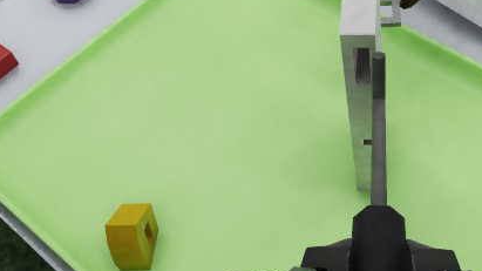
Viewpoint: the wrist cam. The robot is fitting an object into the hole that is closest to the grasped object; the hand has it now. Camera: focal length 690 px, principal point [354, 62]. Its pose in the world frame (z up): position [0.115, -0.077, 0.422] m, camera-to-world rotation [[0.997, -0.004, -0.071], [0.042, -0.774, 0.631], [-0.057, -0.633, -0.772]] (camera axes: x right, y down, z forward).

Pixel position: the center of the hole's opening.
[362, 67]

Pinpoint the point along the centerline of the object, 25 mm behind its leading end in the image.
[378, 105]

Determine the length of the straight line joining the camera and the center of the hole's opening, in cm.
33.3 cm

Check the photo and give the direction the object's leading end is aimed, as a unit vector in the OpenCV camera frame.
[0.03, -0.44, 0.90]

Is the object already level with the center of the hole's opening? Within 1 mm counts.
No

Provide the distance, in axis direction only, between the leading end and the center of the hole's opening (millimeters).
14.3

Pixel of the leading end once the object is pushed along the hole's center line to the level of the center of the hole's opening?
[379, 54]

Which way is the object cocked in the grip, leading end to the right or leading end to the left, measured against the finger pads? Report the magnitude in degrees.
0 deg

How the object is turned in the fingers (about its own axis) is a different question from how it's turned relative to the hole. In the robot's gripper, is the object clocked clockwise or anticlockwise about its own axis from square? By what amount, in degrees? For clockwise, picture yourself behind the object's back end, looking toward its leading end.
1 deg anticlockwise

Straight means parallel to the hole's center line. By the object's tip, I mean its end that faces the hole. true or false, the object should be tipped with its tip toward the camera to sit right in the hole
true

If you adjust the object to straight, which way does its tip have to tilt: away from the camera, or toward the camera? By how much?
Toward the camera, 25 degrees

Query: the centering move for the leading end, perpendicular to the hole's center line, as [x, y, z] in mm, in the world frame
[-8.6, 0.0, -9.5]

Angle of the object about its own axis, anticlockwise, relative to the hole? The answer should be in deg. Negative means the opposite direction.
-1

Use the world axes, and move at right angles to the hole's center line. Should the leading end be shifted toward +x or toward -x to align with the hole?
-x

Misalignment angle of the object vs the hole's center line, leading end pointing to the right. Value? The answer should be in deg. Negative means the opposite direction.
0

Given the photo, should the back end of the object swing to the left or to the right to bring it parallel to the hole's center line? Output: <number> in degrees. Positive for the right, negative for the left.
0

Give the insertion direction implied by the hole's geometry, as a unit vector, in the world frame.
[0.00, 1.00, 0.00]

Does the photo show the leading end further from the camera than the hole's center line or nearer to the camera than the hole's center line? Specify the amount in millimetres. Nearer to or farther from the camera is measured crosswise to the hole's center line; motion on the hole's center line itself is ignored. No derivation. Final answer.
10.0 mm nearer
